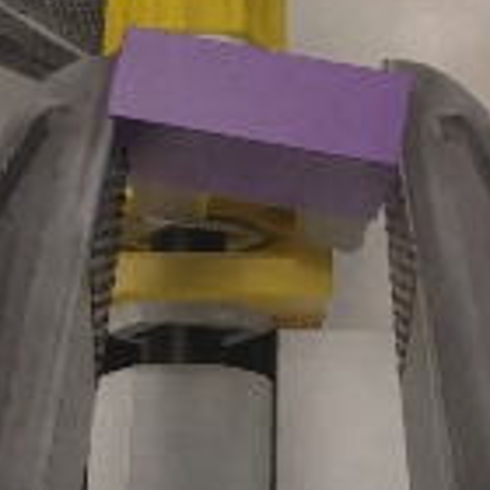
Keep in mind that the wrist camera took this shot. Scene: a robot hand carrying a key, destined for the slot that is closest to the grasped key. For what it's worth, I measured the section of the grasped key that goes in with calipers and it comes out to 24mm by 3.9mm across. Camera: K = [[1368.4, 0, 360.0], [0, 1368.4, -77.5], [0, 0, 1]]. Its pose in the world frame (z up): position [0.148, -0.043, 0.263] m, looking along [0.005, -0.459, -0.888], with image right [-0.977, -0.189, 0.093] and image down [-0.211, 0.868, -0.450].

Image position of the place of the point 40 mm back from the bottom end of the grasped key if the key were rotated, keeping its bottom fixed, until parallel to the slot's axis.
[260, 101]
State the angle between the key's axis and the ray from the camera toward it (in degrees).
14°
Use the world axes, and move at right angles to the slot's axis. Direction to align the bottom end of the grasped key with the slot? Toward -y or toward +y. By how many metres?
+y, 0.0016 m
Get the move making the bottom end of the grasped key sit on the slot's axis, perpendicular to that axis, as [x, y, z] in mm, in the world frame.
[6.7, 1.6, 0.0]
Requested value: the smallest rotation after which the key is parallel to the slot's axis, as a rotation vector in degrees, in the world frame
[0, 0, 0]
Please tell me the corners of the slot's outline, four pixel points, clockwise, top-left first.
[72, 196], [300, 198], [300, 256], [67, 255]
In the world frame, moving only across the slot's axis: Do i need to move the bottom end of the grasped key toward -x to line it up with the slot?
No
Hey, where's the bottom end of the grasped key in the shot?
[249, 224]
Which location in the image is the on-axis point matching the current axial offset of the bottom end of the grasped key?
[185, 225]
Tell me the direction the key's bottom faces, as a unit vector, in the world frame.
[0.00, -0.01, -1.00]
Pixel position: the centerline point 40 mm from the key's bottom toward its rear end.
[260, 103]
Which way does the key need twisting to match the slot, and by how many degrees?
Counterclockwise, 10°
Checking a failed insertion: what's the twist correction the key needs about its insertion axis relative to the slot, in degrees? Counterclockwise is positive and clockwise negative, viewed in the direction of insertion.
10°
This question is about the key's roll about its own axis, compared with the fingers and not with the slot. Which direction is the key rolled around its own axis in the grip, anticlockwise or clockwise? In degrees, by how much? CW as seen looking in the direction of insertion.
Clockwise, 9°
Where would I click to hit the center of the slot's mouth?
[185, 226]
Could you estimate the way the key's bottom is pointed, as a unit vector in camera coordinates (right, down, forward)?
[-0.09, 0.44, 0.89]
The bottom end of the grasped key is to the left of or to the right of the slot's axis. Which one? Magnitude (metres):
Right, 0.0069 m
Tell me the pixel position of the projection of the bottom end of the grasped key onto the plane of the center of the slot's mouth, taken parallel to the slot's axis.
[249, 226]
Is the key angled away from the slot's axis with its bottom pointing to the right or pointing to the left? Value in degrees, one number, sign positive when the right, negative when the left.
0
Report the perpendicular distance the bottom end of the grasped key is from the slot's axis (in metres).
0.0069 m
